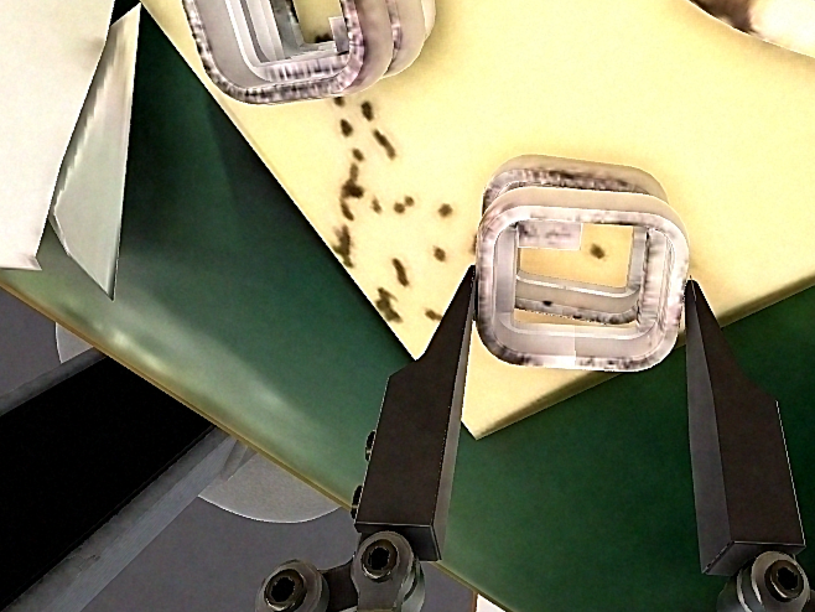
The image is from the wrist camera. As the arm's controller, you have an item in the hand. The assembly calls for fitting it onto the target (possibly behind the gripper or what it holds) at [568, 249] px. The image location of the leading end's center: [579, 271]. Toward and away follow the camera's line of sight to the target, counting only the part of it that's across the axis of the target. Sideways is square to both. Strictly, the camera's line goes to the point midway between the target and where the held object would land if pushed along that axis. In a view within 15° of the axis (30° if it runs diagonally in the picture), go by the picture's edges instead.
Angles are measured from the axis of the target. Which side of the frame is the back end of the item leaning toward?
Right
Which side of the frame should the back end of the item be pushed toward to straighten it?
Left
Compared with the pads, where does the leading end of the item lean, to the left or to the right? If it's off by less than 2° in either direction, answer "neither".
neither
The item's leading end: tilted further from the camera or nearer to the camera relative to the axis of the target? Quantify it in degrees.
Further, 7°
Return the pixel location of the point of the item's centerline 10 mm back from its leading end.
[581, 289]
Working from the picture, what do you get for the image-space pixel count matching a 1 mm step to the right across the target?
3.8
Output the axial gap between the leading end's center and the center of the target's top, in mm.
9 mm
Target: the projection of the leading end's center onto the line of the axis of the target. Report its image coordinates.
[561, 264]
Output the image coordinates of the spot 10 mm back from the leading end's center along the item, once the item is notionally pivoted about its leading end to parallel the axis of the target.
[571, 290]
